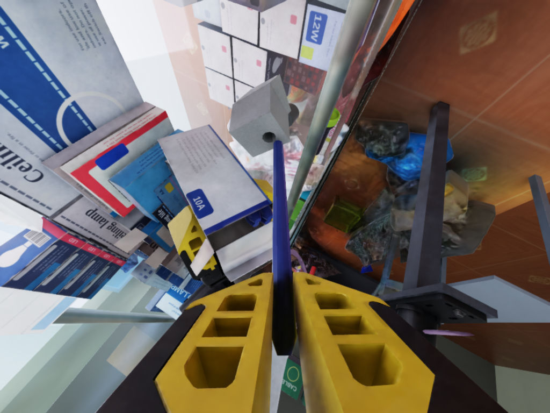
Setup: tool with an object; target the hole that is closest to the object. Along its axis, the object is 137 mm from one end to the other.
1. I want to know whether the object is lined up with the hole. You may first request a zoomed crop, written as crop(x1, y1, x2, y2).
crop(220, 110, 320, 210)
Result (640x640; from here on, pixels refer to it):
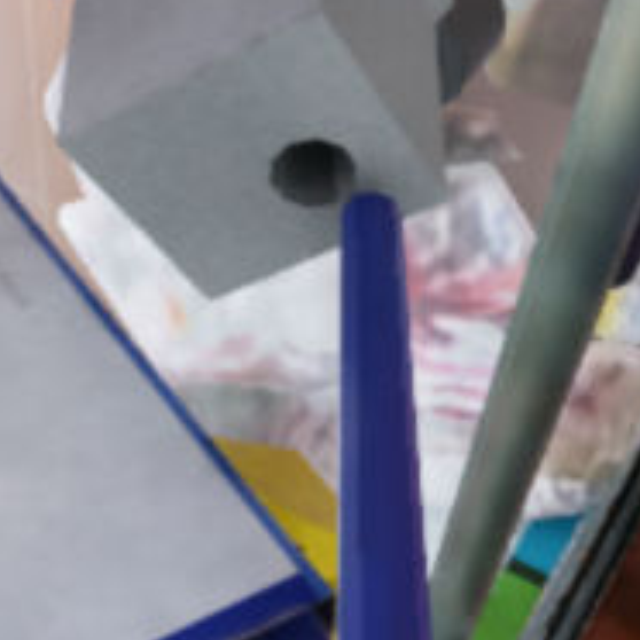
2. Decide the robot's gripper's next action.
Swing the object's tail end 8.7° away from the viewer, pivoting on its leading end. Move the object 7.2 mm to the left and 3.2 mm toward the viewer. Then push it straight in.
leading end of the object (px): (371, 218)
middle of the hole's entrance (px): (313, 174)
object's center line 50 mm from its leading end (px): (380, 515)
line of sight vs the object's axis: 35.9°
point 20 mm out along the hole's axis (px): (313, 295)
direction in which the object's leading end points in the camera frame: [-0.01, -0.80, 0.60]
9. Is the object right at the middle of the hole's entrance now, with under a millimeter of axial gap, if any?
no
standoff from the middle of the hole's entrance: 4.4 mm
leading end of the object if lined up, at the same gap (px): (313, 200)
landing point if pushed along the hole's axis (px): (370, 193)
